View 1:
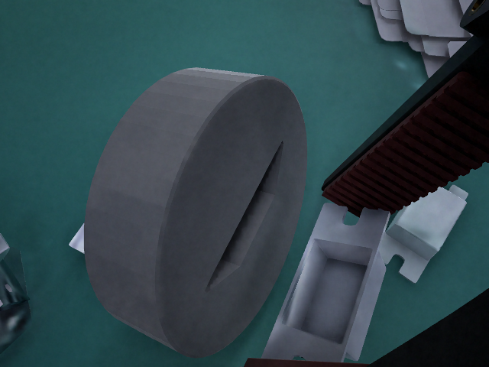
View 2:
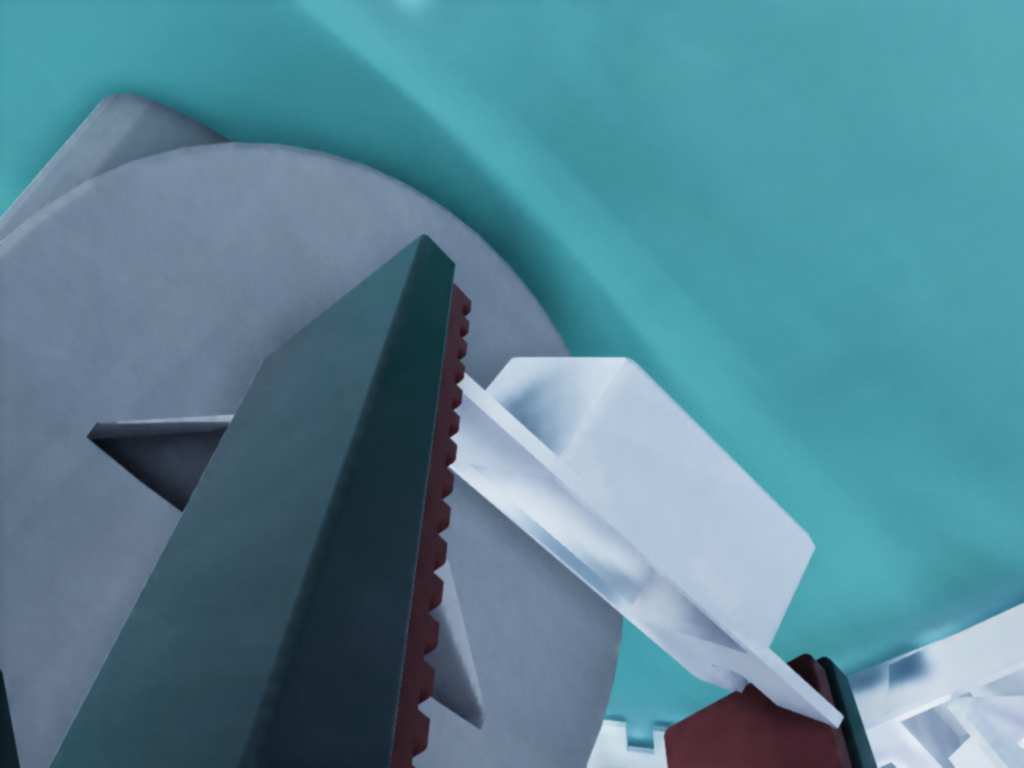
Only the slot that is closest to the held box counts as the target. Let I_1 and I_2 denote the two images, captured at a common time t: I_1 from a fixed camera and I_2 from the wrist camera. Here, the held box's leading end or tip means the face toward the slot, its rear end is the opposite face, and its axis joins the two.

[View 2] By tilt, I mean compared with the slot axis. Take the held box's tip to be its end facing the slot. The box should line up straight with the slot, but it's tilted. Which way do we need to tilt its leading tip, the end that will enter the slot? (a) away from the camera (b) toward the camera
b

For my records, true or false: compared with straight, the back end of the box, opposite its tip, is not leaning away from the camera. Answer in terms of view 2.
True

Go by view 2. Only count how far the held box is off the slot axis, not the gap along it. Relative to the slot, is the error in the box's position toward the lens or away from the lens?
Away from the lens

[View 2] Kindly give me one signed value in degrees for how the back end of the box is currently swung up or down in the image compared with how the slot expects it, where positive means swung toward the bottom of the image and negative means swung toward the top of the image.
+8°

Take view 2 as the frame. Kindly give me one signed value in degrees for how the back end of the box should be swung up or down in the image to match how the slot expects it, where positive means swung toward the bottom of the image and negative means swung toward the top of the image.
-8°

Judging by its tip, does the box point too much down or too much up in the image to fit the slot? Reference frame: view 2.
up

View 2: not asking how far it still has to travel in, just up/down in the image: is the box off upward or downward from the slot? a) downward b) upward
b

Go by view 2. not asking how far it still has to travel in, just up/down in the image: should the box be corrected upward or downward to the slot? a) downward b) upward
a

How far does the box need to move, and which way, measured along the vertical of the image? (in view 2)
1.7 mm toward the bottom
